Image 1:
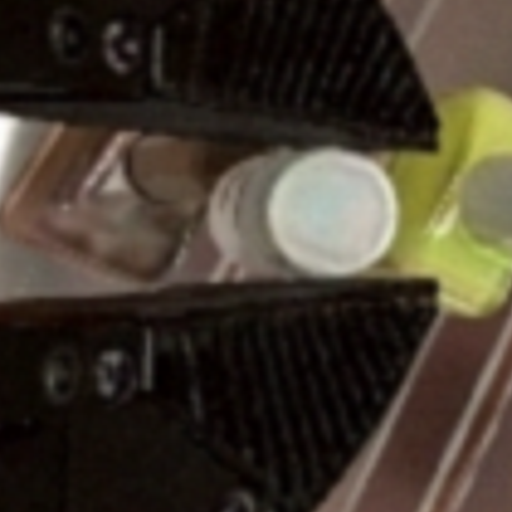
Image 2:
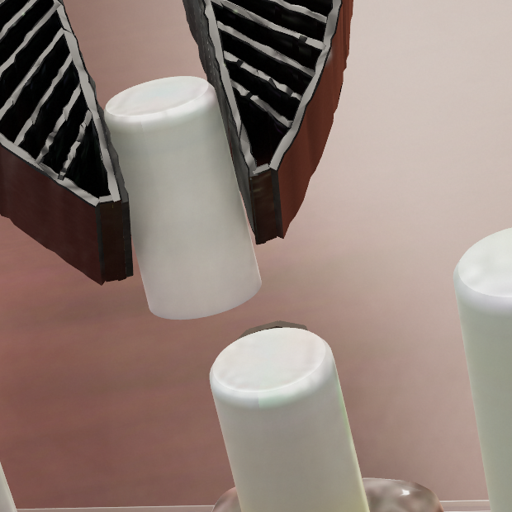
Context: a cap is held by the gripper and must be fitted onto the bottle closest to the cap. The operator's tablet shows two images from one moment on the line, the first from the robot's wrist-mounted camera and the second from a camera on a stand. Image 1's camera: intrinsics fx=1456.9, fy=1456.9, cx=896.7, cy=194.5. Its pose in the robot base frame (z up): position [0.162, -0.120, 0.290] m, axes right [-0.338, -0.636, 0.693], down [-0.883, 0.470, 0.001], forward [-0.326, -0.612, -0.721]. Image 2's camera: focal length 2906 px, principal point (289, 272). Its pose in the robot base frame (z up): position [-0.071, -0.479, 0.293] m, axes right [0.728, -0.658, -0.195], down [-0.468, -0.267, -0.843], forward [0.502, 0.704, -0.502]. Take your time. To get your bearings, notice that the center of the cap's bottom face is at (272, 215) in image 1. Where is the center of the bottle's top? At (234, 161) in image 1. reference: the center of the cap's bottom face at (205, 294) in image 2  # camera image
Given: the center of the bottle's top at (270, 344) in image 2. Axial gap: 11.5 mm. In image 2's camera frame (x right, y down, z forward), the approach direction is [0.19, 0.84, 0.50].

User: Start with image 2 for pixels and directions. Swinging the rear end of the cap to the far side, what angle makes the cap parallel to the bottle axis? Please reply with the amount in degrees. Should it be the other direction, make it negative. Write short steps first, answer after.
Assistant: If it were straight, the cap would be seen about 60° from end-on
It's seen about 68° from end-on
Its rear end leans 68 - 60 = 8° to the far side, so its leading end points to the near side
Answer: -8
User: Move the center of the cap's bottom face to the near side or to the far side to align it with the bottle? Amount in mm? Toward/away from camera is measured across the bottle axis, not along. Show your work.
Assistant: Image 2: leading end at (205, 294), bottle at (270, 344)
Image 1: leading end at (272, 215), bottle at (234, 161)
Let g be the gap along the axis, d the offset away from image 2's camera, and s the offset to the right in image 2
s ≈ -7.3 mm
In image 2 it looks 8.9 mm out along the axis: 0.85 g + 0.52 d + 0.01 s = 8.9
In image 1 it looks 4.2 mm out along the axis: 0.33 g - 0.93 d + 0.16 s = 4.2
Solving: g = 11.6 mm, d = -1.7 mm
Answer: far side, 1.7 mm
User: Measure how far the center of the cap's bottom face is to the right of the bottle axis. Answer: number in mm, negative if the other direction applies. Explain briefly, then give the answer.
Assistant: Leading end at (205, 294), bottle at (270, 344)
Gap along the axis ≈ 11.5 mm
Pushed straight on, it lands at (222, 362)
Its miss has a component of 50.9 px left
Scale that way ≈ 7.02 px/mm
Offset = 50.9 / 7.02 = 7.3 mm
Answer: -7.3
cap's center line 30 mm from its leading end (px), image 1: (333, 213)
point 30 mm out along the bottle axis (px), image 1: (321, 158)
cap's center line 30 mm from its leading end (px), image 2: (157, 96)
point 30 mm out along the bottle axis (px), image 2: (227, 163)
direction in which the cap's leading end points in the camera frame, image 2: [0.21, 0.90, 0.38]
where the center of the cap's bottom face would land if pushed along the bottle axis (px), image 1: (241, 214)
